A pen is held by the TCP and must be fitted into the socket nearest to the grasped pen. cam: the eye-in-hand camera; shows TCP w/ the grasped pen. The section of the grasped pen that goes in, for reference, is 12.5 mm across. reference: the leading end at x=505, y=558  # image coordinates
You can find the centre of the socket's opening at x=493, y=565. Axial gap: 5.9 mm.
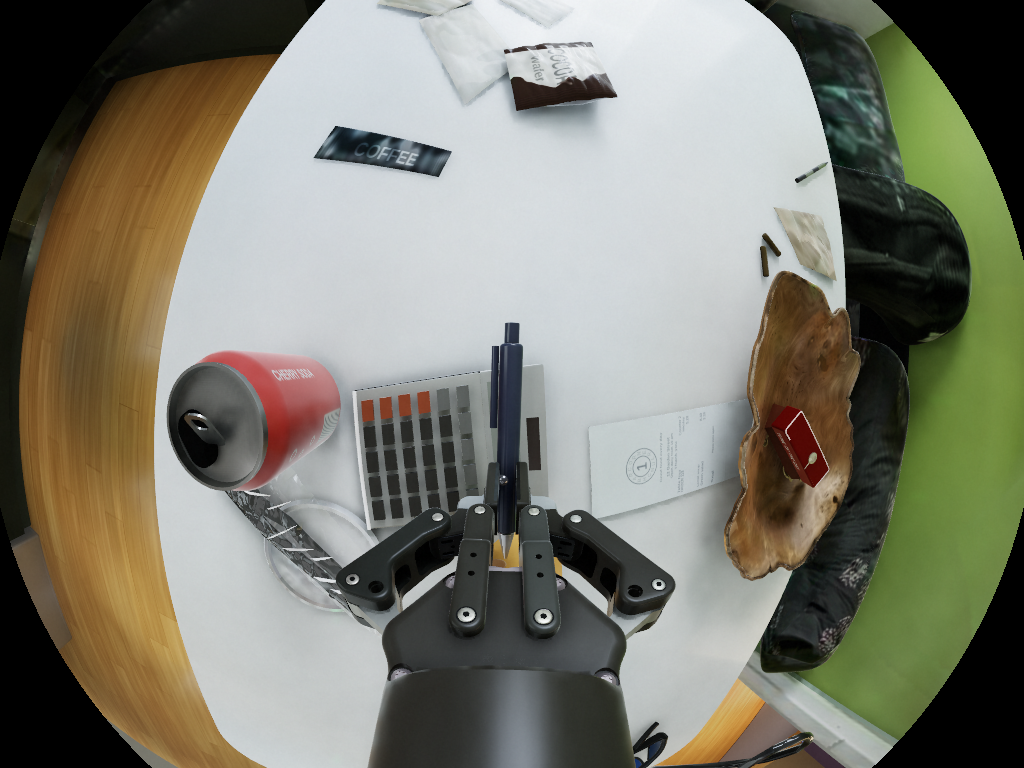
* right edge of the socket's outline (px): x=505, y=563
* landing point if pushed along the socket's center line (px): x=506, y=566
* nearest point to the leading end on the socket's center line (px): x=492, y=557
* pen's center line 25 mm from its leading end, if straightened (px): x=501, y=522
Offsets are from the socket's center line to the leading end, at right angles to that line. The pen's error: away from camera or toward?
Toward the camera.
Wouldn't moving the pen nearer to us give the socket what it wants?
No
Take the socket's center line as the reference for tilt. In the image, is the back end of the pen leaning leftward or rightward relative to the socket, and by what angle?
Rightward, 7°
